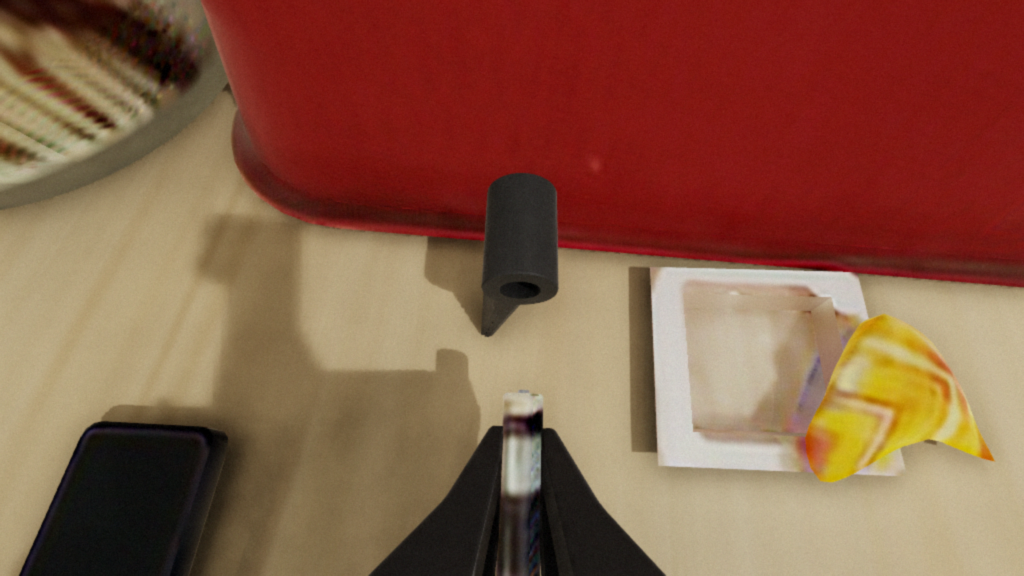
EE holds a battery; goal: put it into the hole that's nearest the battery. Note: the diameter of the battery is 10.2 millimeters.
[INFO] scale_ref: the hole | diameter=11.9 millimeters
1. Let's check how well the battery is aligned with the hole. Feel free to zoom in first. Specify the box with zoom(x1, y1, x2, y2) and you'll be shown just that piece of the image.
zoom(310, 246, 640, 576)
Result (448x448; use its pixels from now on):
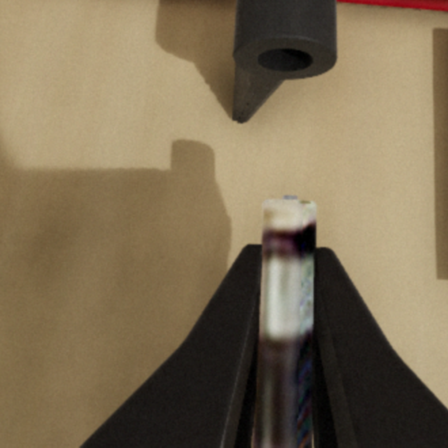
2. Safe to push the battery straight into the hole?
No. Tilt the battery's back end 8° to the near side, pivoting on its leading end. Shift the battery 2 mm left. Then push it straight in.
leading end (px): x=290, y=195
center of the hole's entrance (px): x=285, y=60
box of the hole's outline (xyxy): [257, 48, 313, 71]
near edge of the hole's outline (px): x=285, y=48
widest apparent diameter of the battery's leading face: 54 px
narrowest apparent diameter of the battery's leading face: 3 px
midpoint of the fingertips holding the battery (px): x=287, y=271
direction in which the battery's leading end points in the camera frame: [0.04, -0.96, 0.29]
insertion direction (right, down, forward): [0.03, -0.91, 0.41]
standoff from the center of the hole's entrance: 28 mm
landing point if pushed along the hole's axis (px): x=292, y=59
